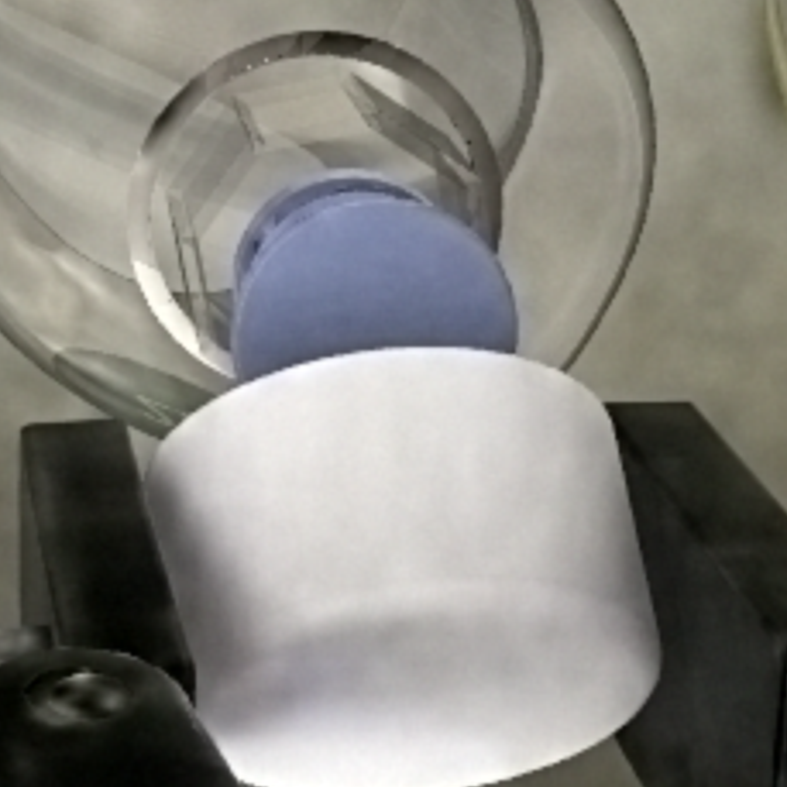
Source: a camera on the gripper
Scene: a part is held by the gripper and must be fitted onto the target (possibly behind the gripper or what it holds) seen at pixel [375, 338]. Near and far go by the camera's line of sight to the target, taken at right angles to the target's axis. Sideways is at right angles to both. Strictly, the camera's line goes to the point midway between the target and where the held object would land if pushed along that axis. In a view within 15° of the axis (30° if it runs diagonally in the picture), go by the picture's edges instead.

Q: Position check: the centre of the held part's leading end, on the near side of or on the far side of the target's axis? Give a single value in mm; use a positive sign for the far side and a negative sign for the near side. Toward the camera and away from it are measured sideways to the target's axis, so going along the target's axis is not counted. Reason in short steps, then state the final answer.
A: Leading end at [375, 468], target at [375, 338]
Gap along the axis ≈ 10.4 mm
Pushed straight on, it lands at [352, 416]
Its miss has a component of 62.2 px to the far side
Scale that way ≈ 13.08 px/mm
Offset = 62.2 / 13.08 = 4.8 mm
So: 4.8

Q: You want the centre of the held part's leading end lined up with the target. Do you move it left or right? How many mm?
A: right, 3.8 mm

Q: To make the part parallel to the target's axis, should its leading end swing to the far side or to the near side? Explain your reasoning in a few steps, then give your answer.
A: Leading end at [375, 468]
10 mm back along its center line: [397, 602]
If it were straight, that would be at [399, 525]
The difference has a component of 85.7 px to the far side
At about 14.25 px/mm, that's 85.7 / 14.25 = 6.0 mm
Its back end leans asin(6.0 / 10) = 37° that way, so its leading end points to the near side
So: far side

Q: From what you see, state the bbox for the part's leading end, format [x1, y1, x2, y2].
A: [141, 344, 611, 575]

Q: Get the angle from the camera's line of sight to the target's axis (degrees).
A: 20°

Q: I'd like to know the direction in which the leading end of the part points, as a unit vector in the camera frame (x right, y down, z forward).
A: [-0.05, -0.81, 0.58]
